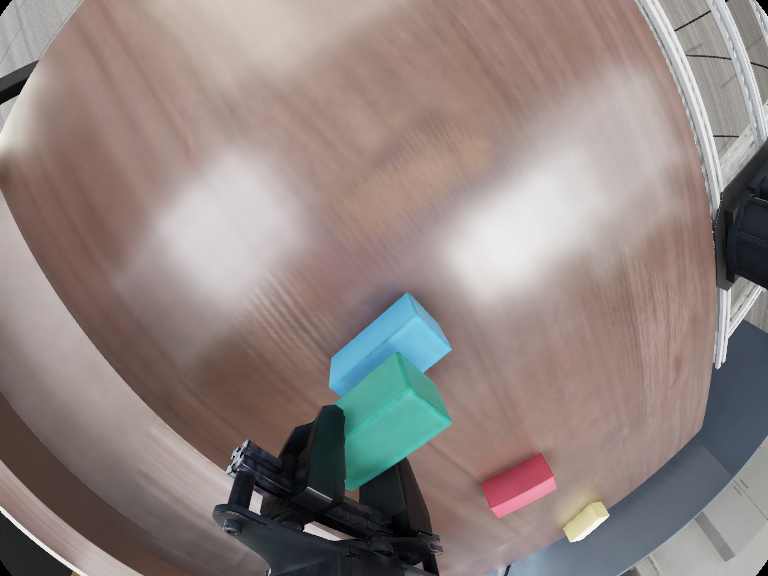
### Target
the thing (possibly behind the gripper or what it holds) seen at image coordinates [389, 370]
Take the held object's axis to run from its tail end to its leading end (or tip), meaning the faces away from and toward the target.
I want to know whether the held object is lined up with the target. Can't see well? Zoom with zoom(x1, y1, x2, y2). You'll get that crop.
zoom(250, 220, 530, 500)
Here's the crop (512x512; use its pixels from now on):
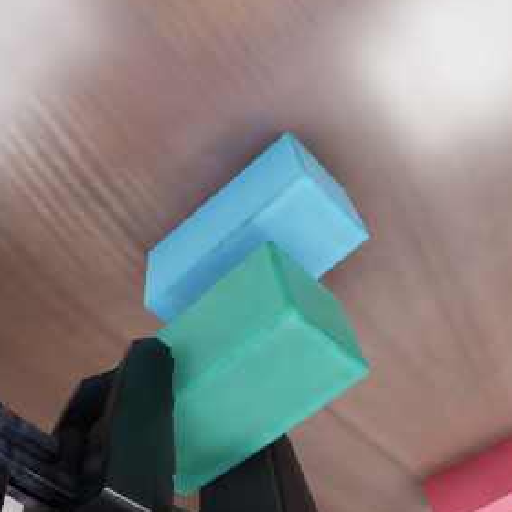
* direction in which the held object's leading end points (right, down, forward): [-0.13, -0.33, 0.94]
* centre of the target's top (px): (255, 274)
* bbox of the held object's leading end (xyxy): [103, 235, 341, 421]
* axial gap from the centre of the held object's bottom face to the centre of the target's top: 13.3 mm
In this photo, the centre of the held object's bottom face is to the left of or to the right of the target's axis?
left
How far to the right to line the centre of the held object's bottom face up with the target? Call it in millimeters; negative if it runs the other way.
+11.6
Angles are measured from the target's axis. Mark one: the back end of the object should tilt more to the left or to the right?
left
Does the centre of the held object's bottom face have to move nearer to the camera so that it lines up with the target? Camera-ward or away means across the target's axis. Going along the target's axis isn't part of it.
yes
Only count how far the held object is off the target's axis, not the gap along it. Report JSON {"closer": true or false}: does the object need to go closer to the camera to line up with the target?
{"closer": true}
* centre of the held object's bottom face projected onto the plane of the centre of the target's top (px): (217, 309)
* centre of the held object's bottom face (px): (220, 339)
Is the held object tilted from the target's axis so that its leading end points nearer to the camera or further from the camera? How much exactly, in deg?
1° further
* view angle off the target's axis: 35°
